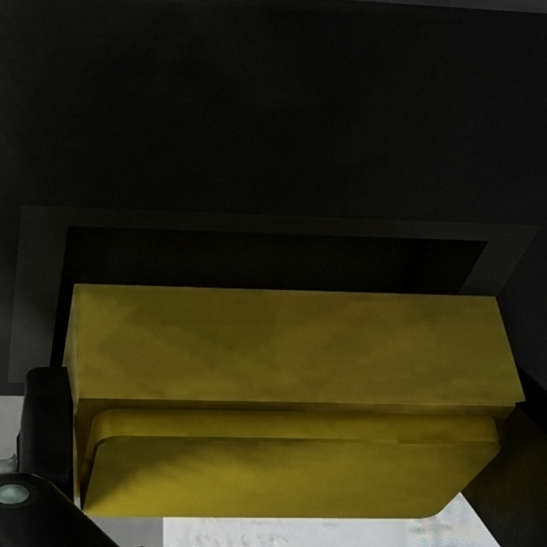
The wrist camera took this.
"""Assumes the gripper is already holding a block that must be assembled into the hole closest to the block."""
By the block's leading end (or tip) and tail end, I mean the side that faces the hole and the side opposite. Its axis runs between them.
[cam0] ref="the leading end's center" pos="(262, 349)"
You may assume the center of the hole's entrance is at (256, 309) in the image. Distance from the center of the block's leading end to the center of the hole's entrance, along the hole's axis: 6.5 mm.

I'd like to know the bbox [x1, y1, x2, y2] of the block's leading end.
[57, 283, 495, 402]

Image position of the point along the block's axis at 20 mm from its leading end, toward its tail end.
(279, 460)

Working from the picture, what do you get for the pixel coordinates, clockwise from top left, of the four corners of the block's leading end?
(74, 283), (495, 296), (414, 402), (57, 395)

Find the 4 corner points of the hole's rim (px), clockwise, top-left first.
(67, 225), (488, 241), (409, 376), (49, 370)

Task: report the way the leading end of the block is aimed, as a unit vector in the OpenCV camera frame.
[-0.04, -0.87, 0.49]

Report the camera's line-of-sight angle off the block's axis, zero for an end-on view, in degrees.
58°

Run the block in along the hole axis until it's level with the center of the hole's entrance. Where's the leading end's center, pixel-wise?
(255, 319)

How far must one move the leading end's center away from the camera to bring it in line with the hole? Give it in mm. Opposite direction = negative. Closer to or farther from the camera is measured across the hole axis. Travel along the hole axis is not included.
-2.3

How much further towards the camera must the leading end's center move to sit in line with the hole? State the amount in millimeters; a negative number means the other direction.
2.3

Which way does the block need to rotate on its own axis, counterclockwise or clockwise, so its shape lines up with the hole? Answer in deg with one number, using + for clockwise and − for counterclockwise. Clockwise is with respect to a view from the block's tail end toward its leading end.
1

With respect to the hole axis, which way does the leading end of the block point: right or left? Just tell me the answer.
Right

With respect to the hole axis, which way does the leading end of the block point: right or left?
Right

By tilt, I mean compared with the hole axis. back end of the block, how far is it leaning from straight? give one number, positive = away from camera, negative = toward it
+6°

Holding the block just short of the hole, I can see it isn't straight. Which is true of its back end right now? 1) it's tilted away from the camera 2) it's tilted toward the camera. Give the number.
1

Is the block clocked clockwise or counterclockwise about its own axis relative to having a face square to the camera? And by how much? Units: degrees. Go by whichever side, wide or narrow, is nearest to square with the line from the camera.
Clockwise, 19°
